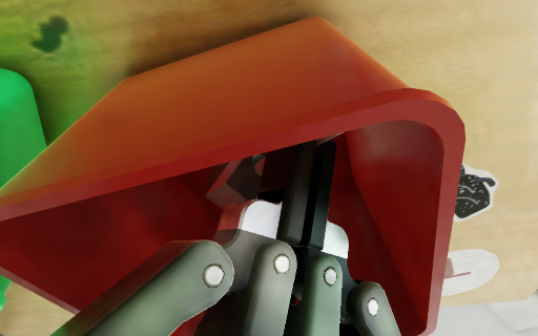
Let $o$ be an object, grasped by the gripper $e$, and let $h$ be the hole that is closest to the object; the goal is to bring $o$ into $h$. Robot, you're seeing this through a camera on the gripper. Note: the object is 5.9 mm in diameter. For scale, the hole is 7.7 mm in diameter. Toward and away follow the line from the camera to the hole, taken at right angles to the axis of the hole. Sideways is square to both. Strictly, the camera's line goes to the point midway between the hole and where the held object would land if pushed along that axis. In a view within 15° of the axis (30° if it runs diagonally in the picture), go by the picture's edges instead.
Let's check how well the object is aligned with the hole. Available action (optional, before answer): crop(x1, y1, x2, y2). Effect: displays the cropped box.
crop(200, 120, 310, 230)
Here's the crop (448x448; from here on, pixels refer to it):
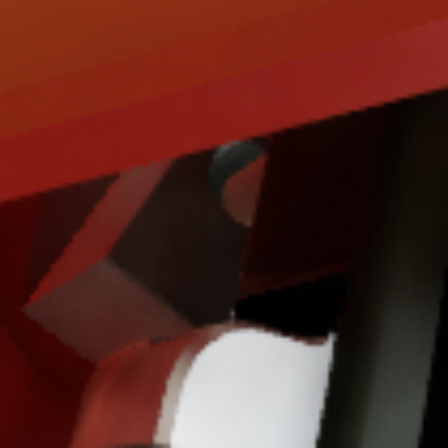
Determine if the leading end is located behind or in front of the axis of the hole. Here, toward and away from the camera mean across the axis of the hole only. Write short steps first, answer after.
Leading end at (240, 203), hole at (243, 175)
Gap along the axis ≈ 2.2 mm
Pushed straight in, it lands at (232, 208)
Its miss has a component of 26.1 px toward the viewer
Scale that way ≈ 8.3 px/mm
Offset = 26.1 / 8.3 = 3.1 mm
Answer: in front
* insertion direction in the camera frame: [-0.42, 0.23, 0.88]
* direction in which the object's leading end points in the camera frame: [-0.55, 0.31, 0.77]
